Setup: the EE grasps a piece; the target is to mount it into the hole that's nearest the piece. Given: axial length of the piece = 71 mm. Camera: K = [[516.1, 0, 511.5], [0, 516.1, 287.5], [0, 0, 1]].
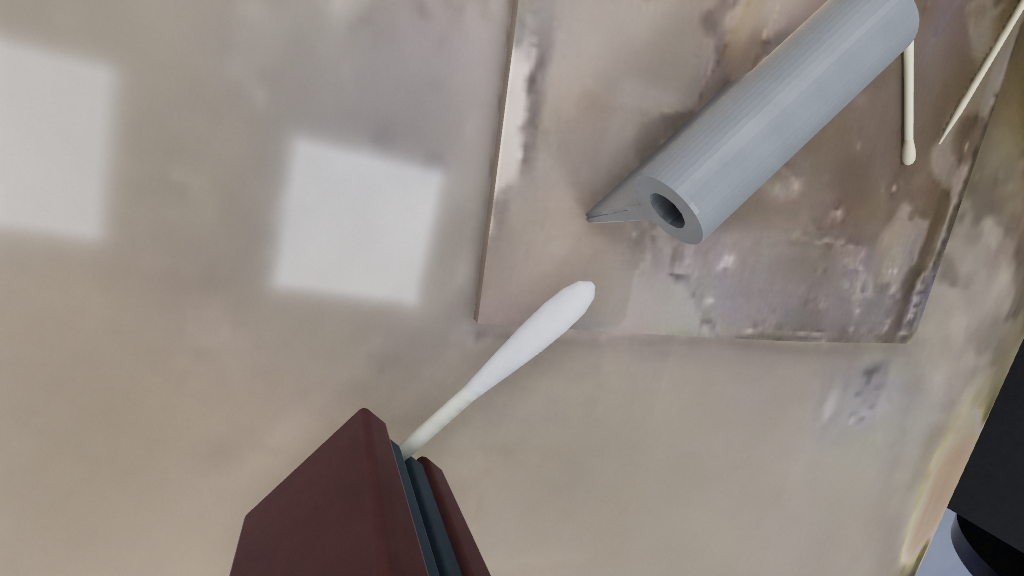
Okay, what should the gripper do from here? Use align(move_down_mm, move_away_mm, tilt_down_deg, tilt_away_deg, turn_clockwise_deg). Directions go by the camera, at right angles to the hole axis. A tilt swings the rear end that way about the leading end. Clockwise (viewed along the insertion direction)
align(-0.4, -2.2, 1, -2, 0)
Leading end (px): [592, 283]
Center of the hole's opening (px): [666, 210]
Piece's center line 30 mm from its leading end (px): [428, 430]
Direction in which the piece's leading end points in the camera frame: [0.75, -0.66, 0.04]
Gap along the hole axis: 13.9 mm
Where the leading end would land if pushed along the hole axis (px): [664, 217]
